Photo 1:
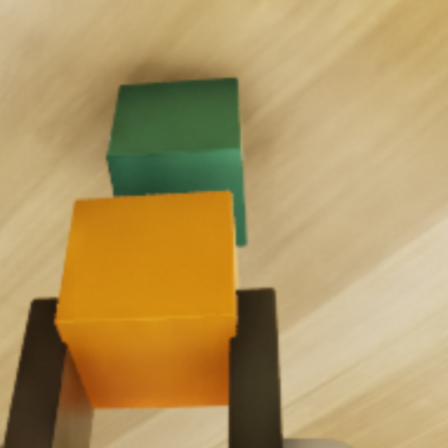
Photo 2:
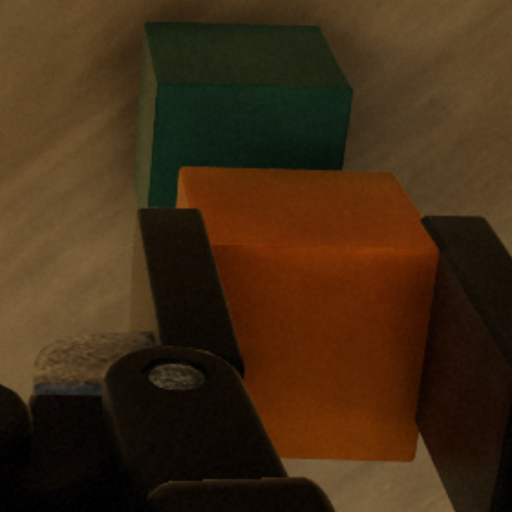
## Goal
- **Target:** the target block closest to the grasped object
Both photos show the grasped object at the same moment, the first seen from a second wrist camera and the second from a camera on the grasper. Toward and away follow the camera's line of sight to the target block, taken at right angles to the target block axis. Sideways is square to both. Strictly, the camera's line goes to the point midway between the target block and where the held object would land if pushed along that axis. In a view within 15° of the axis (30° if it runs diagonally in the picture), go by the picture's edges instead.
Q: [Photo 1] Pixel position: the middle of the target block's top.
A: (179, 204)
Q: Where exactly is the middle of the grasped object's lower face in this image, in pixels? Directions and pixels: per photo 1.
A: (161, 245)
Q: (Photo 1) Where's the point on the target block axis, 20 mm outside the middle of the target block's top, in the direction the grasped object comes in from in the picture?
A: (175, 279)
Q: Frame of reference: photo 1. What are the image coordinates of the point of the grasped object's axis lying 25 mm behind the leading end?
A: (154, 366)
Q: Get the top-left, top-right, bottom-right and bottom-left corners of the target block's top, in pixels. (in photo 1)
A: (104, 156), (241, 148), (248, 248), (124, 254)
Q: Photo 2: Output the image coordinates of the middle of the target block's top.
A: (246, 176)
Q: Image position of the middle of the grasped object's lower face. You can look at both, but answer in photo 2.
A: (276, 266)
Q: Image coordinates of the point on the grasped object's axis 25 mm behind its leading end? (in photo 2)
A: (310, 355)
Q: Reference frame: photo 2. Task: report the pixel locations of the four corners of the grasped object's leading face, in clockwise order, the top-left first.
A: (178, 164), (395, 170), (369, 362), (164, 356)
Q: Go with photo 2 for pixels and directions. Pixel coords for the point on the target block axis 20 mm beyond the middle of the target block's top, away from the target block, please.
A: (267, 244)
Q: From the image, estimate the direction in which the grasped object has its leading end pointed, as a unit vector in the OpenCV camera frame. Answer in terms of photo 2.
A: [0.03, -0.40, 0.92]
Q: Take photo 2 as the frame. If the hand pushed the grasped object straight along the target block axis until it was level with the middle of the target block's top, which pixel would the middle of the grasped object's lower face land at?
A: (258, 209)
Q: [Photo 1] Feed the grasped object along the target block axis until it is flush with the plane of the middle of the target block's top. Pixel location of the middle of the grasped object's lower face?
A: (166, 186)
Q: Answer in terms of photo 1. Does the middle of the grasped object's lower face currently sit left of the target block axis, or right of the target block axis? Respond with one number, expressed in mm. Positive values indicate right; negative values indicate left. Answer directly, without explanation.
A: -2.9
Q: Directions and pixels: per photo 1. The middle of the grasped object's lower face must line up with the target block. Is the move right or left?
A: Right
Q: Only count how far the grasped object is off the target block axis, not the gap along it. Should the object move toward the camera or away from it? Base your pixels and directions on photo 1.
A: away
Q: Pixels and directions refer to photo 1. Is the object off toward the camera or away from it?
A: toward
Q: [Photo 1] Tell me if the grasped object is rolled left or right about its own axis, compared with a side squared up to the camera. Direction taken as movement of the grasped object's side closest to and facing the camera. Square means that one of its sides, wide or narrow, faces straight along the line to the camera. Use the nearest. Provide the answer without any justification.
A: Left
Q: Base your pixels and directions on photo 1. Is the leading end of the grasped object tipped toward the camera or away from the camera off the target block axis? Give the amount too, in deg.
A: Toward, 5°
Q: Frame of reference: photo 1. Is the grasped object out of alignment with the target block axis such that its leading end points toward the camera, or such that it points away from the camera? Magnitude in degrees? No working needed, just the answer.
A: Toward, 5°
